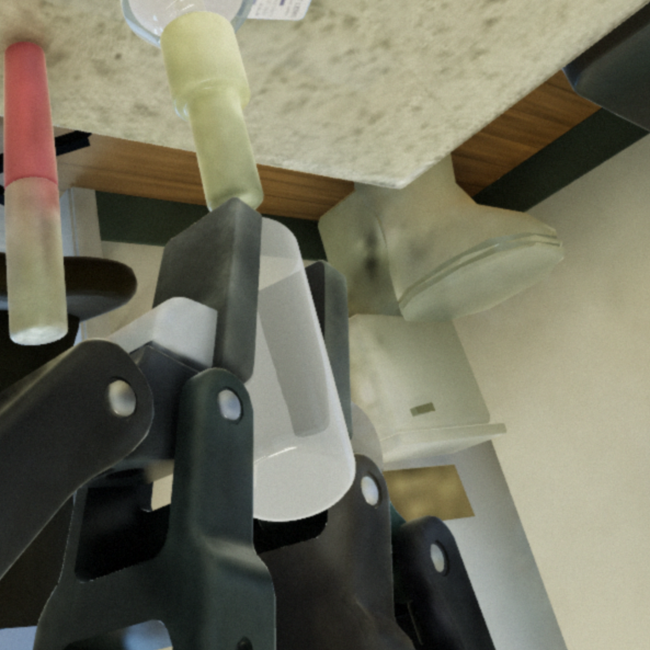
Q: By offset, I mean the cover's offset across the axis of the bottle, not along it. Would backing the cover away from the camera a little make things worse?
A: Yes
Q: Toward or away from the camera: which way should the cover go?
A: Toward the camera
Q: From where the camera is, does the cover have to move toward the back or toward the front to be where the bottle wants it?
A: front
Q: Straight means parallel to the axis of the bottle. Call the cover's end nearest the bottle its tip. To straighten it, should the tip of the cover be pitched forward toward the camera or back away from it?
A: The tip should be pitched forward toward the camera.
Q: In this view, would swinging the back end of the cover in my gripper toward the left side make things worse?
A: Yes
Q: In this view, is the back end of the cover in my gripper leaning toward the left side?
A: Yes
